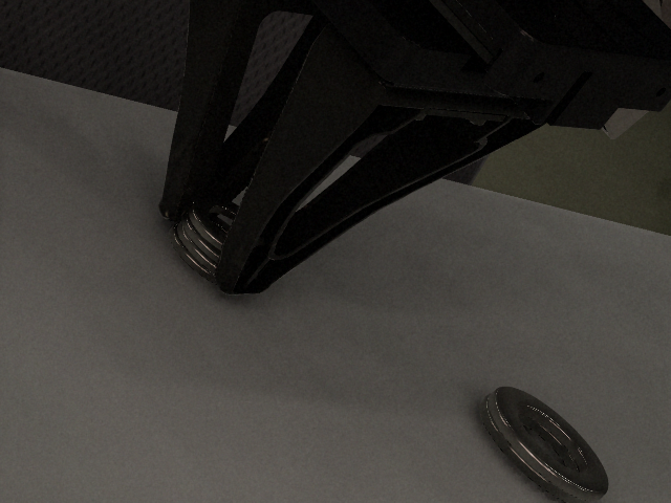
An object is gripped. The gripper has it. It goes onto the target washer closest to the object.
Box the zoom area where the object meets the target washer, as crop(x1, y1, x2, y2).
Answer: crop(130, 170, 270, 310)
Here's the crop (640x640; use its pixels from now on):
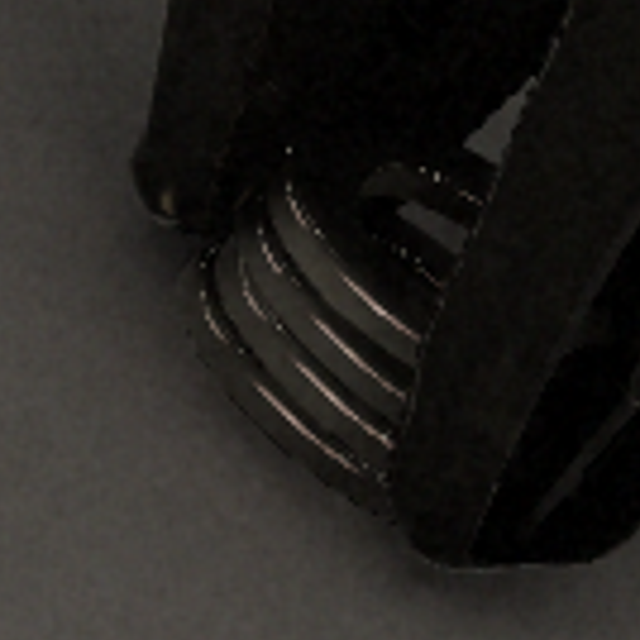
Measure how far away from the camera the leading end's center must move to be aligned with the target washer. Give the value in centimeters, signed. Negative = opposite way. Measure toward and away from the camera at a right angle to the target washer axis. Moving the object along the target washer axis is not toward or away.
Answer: 0.04
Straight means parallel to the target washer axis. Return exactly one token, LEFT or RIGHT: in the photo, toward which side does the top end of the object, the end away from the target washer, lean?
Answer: LEFT
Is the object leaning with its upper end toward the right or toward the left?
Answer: Its upper end is leaning toward the left.
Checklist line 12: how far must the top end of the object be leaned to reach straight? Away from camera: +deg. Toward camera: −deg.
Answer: 7°
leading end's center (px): [440, 275]
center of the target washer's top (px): [420, 308]
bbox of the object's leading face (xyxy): [262, 136, 615, 417]
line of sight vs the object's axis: 63°
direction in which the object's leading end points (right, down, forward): [-0.54, 0.72, 0.44]
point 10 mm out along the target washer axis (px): [548, 156]
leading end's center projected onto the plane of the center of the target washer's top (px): [414, 306]
